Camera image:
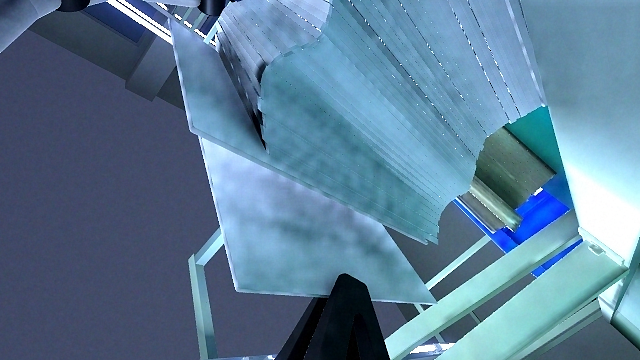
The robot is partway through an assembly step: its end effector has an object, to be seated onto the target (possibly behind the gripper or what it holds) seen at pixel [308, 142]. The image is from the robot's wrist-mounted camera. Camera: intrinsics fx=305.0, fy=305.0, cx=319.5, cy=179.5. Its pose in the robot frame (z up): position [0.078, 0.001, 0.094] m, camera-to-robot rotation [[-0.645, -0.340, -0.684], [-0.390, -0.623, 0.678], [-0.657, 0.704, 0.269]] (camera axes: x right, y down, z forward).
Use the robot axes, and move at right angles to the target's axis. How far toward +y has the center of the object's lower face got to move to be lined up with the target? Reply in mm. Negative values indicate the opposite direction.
24

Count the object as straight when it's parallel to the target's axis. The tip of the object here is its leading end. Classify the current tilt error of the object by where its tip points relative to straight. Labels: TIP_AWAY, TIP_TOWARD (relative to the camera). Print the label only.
TIP_TOWARD

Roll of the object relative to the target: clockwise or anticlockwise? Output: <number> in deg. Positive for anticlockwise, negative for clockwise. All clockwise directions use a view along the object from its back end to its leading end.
-2

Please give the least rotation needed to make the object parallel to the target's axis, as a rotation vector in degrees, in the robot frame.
[1, 1, 0]

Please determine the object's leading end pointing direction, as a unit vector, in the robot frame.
[0.02, -0.02, -1.00]

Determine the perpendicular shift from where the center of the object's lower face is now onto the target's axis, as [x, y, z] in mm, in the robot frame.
[25.7, 24.0, 0.0]

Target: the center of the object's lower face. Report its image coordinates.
[327, 213]

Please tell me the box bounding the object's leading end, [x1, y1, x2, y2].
[192, 102, 438, 303]

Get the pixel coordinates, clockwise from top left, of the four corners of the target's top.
[166, 19], [345, 145], [427, 246], [187, 133]

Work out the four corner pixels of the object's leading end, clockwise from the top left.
[192, 102], [356, 188], [438, 303], [239, 288]

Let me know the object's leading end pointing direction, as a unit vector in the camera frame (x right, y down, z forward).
[0.66, -0.70, -0.29]

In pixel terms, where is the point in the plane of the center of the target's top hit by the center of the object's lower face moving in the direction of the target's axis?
[354, 185]

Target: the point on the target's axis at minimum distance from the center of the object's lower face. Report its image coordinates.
[282, 172]
